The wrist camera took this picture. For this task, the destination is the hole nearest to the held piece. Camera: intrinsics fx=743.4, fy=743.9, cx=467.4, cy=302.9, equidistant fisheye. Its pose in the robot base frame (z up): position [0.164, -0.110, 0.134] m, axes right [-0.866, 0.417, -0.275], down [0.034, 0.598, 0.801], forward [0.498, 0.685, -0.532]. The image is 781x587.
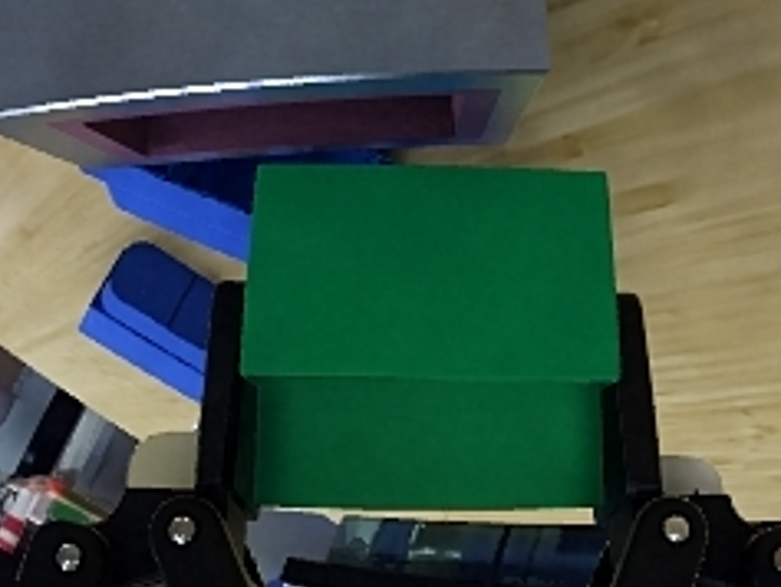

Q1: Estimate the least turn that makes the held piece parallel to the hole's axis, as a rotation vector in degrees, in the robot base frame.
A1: [-15, 5, -4]

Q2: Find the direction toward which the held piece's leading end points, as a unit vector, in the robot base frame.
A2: [0.11, -0.39, -0.91]

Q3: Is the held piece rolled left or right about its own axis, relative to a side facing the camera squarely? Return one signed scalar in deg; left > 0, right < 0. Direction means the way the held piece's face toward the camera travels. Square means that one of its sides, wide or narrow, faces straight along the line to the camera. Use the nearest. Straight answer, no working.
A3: -2

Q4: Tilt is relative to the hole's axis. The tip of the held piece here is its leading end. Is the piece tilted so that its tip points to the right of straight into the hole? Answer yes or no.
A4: yes

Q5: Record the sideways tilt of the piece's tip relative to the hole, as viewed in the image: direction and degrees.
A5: Right, 4°

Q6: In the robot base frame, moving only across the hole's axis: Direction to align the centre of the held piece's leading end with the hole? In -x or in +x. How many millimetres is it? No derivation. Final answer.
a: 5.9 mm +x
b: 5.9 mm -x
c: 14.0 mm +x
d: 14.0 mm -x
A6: c

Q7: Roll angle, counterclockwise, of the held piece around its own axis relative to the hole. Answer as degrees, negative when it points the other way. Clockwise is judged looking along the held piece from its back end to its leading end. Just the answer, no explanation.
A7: -1

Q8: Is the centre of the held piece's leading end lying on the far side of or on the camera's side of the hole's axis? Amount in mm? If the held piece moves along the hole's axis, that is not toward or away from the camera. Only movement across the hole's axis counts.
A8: Hard to tell from this view: somewhere between 11.0 mm to the far side and 21.0 mm to the far side. I'd look again from closer, or from another side.

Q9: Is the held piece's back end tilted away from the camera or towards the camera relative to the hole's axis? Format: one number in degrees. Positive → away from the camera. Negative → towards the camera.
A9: -16

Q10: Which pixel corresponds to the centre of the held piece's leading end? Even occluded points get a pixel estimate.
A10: [430, 200]

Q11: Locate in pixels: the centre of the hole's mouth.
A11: [280, 127]

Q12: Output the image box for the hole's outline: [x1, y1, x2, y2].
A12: [79, 94, 464, 157]

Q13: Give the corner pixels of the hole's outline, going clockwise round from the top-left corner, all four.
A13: [79, 123], [464, 94], [454, 137], [145, 157]

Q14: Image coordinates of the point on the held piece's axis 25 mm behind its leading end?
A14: [429, 325]

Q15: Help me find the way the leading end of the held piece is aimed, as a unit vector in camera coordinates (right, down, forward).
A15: [-0.01, -0.96, 0.27]

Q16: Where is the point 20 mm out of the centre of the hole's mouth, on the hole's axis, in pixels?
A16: [282, 238]

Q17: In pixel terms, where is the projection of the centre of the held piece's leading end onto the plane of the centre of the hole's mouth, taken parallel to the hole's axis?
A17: [428, 136]

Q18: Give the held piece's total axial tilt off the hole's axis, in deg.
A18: 17
